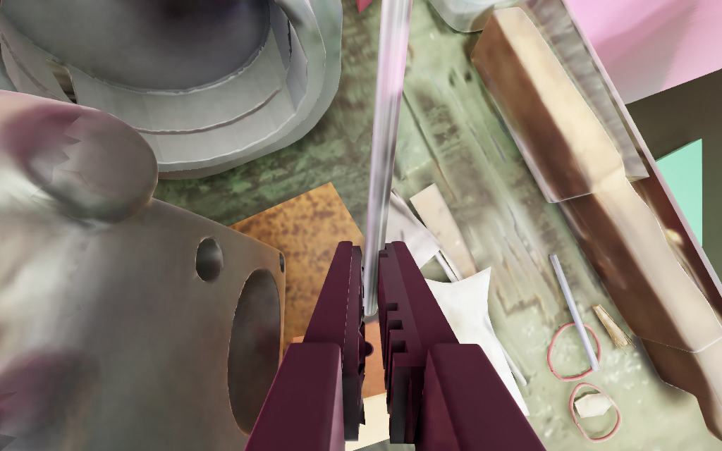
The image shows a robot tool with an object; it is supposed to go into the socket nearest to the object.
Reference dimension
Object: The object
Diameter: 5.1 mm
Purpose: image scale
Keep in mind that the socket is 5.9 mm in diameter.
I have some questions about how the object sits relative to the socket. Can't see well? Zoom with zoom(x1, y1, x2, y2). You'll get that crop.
zoom(290, 210, 510, 430)
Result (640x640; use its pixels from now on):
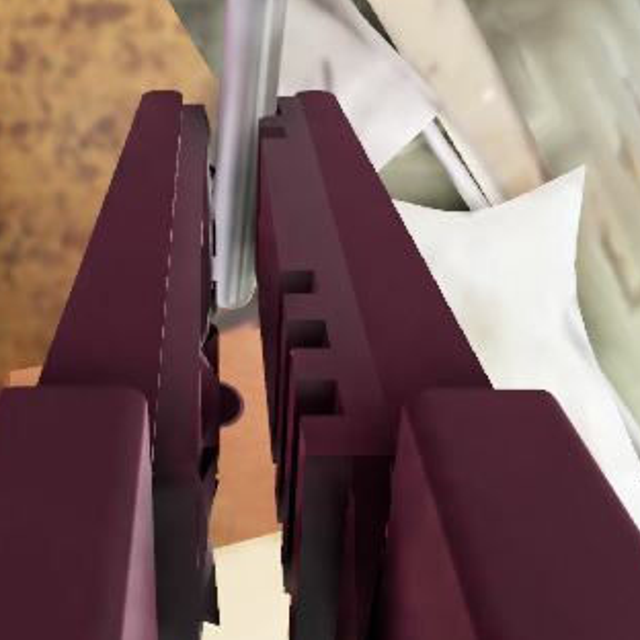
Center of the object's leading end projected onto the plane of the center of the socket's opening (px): [216, 427]
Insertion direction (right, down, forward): [-0.07, 0.95, 0.32]
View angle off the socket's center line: 44 degrees
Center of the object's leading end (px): [230, 291]
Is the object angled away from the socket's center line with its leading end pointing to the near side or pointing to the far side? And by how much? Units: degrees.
9 degrees to the far side
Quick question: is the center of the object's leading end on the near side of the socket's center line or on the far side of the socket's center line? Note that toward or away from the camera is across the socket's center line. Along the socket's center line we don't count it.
Near side
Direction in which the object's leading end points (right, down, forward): [-0.05, 0.89, 0.46]
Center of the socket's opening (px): [214, 403]
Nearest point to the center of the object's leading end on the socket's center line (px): [227, 271]
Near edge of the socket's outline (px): [212, 424]
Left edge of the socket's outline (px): [189, 399]
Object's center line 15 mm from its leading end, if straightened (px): [243, 162]
